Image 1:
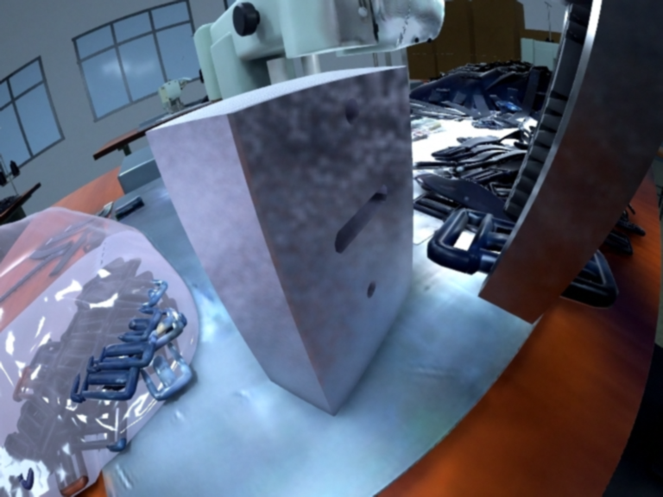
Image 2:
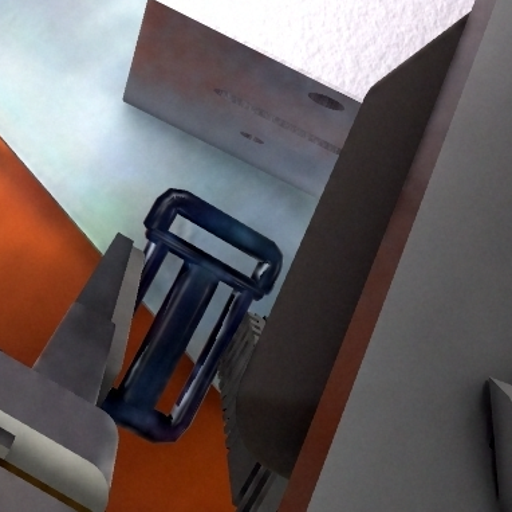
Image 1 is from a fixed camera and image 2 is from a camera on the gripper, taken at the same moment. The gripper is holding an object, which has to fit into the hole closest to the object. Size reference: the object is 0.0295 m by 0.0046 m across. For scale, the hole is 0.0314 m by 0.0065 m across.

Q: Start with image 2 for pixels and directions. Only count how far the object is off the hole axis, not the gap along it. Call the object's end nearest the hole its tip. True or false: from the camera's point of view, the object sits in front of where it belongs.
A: True
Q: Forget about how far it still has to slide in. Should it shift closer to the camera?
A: No
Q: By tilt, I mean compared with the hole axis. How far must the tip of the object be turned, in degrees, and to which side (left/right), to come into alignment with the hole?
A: 3.1 degrees, left
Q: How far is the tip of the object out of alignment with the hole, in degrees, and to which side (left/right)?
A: 3.1 degrees, right
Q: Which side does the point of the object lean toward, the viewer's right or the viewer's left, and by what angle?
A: The viewer's right, 3.1°
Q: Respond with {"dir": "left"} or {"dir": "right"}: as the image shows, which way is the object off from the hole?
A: {"dir": "left"}
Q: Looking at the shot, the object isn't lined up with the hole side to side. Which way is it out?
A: Left
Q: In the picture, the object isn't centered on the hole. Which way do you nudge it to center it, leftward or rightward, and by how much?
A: Rightward, 1.8 mm
